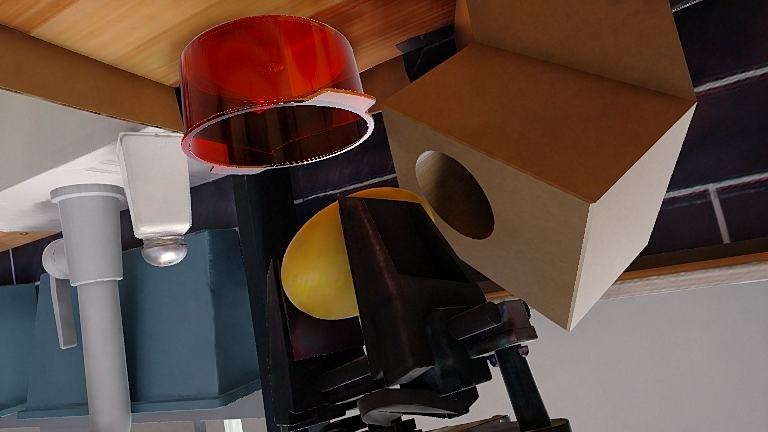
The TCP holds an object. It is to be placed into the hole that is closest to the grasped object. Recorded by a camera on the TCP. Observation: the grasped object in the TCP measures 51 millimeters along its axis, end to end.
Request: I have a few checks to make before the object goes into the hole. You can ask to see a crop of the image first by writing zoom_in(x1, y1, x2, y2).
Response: zoom_in(210, 70, 570, 430)
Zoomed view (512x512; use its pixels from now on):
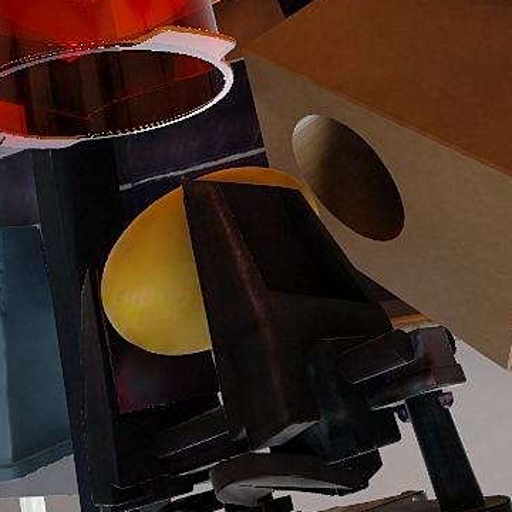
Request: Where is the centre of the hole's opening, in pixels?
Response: (345, 180)
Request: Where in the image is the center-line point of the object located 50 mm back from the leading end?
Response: (116, 320)
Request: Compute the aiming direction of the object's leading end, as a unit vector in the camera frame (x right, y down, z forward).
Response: [0.81, -0.51, 0.29]
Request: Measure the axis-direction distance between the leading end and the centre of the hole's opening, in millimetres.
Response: 10 mm
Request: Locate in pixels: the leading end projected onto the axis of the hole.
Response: (315, 205)
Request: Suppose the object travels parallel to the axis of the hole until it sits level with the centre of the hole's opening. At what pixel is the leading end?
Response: (337, 171)
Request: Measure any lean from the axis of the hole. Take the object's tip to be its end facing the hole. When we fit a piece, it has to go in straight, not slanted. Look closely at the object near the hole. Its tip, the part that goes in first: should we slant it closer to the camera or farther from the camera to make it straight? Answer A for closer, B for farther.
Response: B
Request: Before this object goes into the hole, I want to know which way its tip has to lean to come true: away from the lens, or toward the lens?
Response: Away from the lens
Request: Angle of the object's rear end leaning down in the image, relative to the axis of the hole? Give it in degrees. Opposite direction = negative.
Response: -6
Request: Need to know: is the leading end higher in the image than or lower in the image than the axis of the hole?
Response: Higher
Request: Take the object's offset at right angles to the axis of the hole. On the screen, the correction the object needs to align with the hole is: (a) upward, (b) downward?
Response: (b) downward
